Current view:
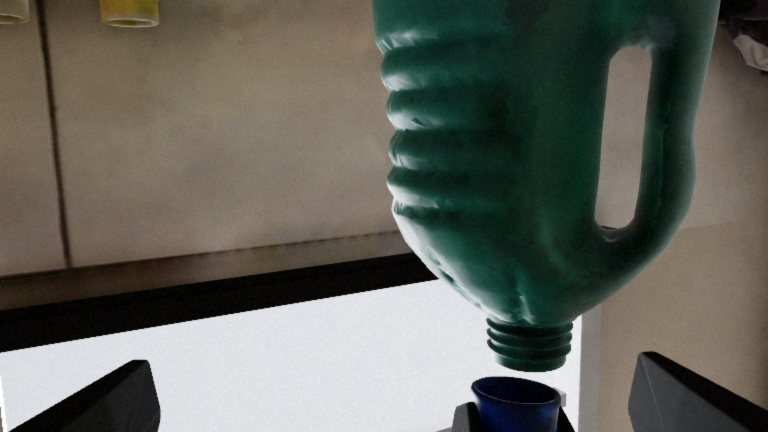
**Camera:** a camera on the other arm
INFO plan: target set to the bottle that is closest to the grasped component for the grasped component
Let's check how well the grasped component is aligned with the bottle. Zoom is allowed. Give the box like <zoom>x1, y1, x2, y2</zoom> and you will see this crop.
<zoom>420, 252, 600, 432</zoom>
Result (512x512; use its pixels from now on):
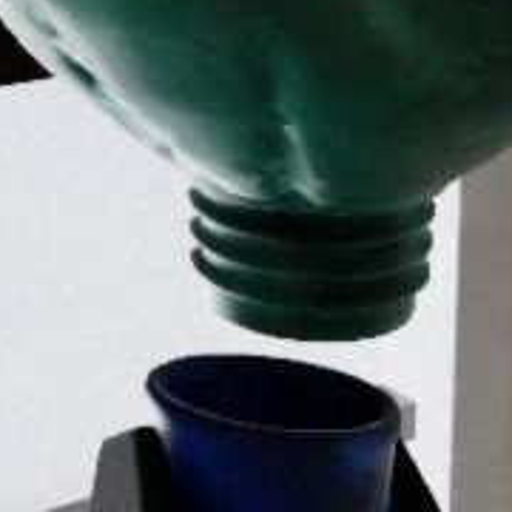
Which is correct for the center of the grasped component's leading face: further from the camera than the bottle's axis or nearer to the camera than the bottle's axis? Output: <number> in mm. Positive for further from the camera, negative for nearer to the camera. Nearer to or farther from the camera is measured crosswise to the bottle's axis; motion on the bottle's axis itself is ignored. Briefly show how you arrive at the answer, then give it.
Leading end at x=271, y=391, bottle at x=307, y=301
Gap along the axis ≈ 16.1 mm
Pushed straight on, it lands at x=273, y=278
Its miss has a component of 20.7 px further from the camera
Scale that way ≈ 2.79 px/mm
Offset = 20.7 / 2.79 = 7.4 mm
Answer: +7.4
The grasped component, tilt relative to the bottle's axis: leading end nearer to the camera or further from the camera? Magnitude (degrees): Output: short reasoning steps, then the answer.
Leading end at x=271, y=391
10 mm back along its center line: x=266, y=462
If it were straight, that would be at x=270, y=459
The difference has a component of 4.5 px nearer to the camera
At about 3.39 px/mm, that's 4.5 / 3.39 = 1.3 mm
Its back end leans asin(1.3 / 10) = 7° that way, so its leading end points further from the camera
Answer: 7° further
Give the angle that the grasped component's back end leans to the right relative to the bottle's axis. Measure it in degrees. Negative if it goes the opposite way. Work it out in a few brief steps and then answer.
Leading end at x=271, y=391
10 mm back along its center line: x=266, y=462
If it were straight, that would be at x=270, y=459
The difference has a component of 4.1 px to the left
At about 7.46 px/mm, that's 4.1 / 7.46 = 0.5 mm
Its back end leans asin(0.5 / 10) = 3° that way, so its leading end points to the right
Answer: -3
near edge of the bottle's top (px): x=307, y=343
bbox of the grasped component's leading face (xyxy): [143, 352, 402, 435]
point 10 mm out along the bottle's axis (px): x=306, y=373
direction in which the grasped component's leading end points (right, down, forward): [0.07, -1.00, -0.04]
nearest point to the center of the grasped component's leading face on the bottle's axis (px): x=305, y=417
